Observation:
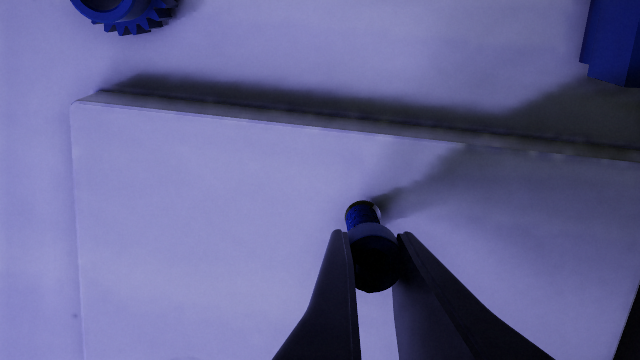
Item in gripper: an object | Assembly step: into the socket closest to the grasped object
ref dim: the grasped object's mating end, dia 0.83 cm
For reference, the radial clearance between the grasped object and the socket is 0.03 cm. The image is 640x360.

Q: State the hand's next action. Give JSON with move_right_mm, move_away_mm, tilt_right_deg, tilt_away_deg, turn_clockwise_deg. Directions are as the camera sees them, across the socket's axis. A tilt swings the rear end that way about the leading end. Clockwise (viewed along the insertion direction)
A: {"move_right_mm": 0.4, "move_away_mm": 0.2, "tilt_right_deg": -2, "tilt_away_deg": 4, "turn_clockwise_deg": 0}
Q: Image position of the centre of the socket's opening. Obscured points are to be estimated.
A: (362, 217)
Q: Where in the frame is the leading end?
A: (361, 218)
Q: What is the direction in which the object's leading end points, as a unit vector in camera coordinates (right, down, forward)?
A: [0.01, -0.26, 0.97]
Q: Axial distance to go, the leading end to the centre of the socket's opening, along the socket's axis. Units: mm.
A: 1.4 mm
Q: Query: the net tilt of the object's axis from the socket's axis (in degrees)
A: 5°
